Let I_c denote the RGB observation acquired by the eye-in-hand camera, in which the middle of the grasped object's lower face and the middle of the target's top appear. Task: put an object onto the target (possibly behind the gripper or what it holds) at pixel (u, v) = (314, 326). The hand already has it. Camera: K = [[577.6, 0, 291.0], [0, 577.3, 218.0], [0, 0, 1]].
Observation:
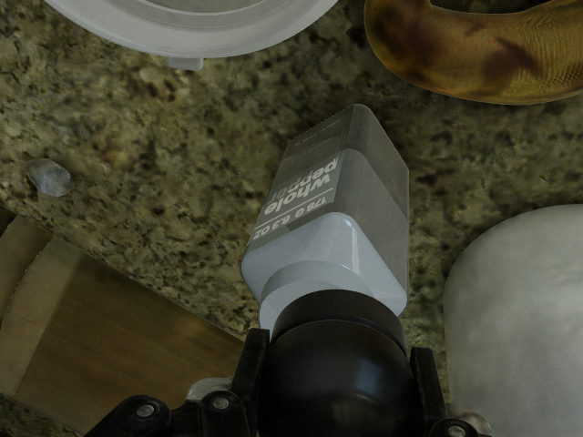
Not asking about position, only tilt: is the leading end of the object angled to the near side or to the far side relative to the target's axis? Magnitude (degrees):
far side, 1°
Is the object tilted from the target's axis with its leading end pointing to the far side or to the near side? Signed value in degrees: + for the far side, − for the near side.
1
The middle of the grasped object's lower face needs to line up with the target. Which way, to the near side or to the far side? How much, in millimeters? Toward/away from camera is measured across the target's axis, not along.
0 mm
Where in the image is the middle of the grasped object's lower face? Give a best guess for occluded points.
[338, 340]
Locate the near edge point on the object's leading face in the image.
[347, 288]
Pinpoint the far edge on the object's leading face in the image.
[330, 386]
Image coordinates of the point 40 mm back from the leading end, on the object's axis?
[333, 435]
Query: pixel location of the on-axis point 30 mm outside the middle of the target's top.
[301, 391]
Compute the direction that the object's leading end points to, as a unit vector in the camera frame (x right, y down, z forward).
[0.10, -0.53, 0.84]
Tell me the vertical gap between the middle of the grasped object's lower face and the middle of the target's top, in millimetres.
4 mm
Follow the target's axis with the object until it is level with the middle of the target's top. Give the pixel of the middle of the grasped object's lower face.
[339, 332]
